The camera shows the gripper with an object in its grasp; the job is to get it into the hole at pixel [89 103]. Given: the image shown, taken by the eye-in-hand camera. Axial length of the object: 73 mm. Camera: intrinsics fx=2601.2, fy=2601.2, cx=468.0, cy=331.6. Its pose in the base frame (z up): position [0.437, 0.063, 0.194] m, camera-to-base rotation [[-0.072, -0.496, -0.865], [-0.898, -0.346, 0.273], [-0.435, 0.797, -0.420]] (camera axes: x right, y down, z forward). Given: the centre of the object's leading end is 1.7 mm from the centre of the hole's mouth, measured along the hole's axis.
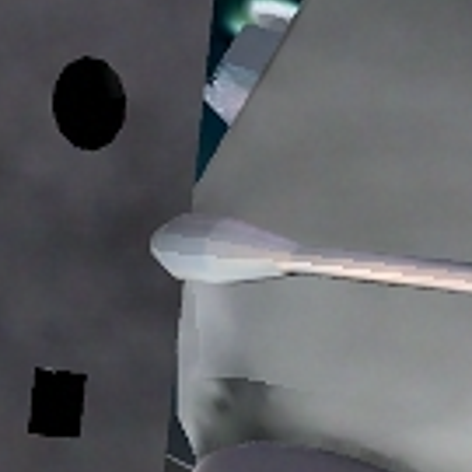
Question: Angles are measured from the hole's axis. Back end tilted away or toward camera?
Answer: toward
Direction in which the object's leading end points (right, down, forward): [-0.71, -0.09, 0.70]
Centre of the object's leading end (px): (163, 243)
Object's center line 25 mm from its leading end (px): (420, 272)
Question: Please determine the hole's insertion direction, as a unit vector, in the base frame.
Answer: [-0.51, 0.86, 0.00]
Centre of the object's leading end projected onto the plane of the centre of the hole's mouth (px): (147, 243)
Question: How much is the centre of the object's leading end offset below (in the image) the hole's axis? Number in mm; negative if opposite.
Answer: 9.4
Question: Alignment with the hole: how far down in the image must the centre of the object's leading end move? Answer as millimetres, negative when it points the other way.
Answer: -9.4
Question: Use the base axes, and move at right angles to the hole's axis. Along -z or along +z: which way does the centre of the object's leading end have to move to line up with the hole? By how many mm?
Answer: -z, 4.1 mm
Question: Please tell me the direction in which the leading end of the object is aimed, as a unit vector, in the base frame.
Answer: [-0.50, 0.86, -0.06]
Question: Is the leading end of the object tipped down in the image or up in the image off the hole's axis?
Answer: Up
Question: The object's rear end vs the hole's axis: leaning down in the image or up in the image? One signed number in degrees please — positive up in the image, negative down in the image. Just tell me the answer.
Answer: -3
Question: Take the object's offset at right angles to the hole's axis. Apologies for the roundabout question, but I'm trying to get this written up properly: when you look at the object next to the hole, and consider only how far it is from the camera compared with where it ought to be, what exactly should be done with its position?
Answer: Move it closer to the camera
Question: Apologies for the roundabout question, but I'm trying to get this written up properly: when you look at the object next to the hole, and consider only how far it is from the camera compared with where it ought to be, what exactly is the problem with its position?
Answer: It's too far from the camera
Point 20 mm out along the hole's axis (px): (296, 99)
